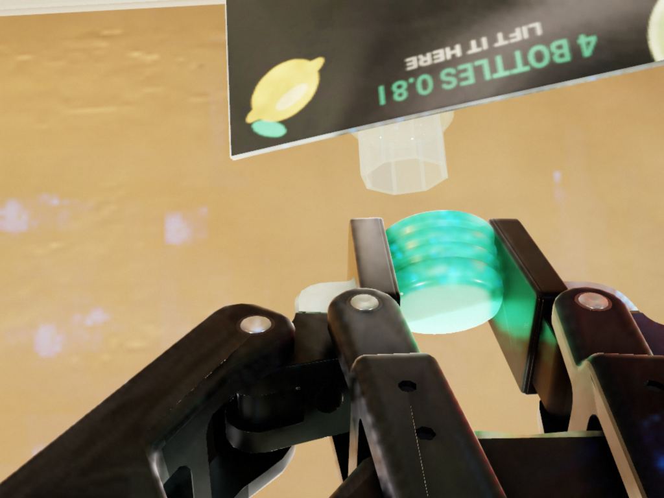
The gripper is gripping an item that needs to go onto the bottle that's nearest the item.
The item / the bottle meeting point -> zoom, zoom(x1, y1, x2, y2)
zoom(260, 110, 560, 410)
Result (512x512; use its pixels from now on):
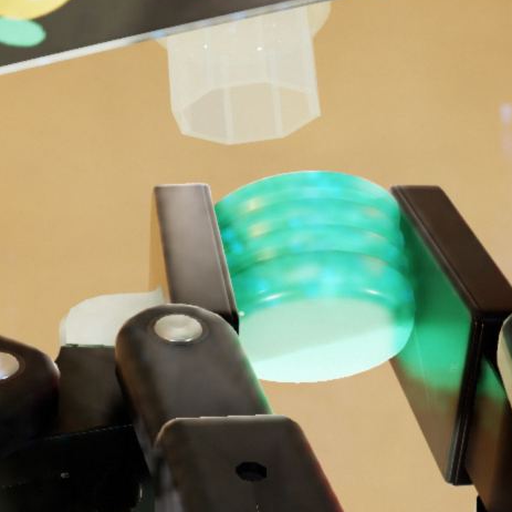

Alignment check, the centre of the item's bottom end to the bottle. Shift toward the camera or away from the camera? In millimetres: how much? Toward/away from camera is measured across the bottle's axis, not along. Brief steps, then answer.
Leading end at [299, 224], bottle at [246, 112]
Gap along the axis ≈ 17.3 mm
Pushed straight on, it lands at [287, 102]
Its miss has a component of 5.6 px toward the camera
Scale that way ≈ 3.26 px/mm
Offset = 5.6 / 3.26 = 1.7 mm
Final answer: 1.7 mm away

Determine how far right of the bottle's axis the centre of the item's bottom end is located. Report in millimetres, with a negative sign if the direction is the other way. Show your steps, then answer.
Leading end at [299, 224], bottle at [246, 112]
Gap along the axis ≈ 17.3 mm
Pushed straight on, it lands at [287, 102]
Its miss has a component of 41.1 px right
Scale that way ≈ 7.52 px/mm
Offset = 41.1 / 7.52 = 5.5 mm
Final answer: 5.5

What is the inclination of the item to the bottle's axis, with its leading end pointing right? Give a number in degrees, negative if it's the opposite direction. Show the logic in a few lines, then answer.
Leading end at [299, 224]
10 mm back along its center line: [307, 292]
If it were straight, that would be at [306, 298]
The difference has a component of 1.2 px right
At about 8.07 px/mm, that's 1.2 / 8.07 = 0.1 mm
Its back end leans asin(0.1 / 10) = 1° that way, so its leading end points left
Final answer: -1

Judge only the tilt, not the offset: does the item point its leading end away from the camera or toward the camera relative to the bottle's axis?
away

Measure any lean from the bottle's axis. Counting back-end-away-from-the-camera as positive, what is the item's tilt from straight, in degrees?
-11 degrees
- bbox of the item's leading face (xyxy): [198, 166, 401, 275]
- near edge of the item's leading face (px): [295, 167]
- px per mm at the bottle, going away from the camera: 3.2
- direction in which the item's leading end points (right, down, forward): [-0.03, -0.85, 0.53]
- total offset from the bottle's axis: 5.7 mm
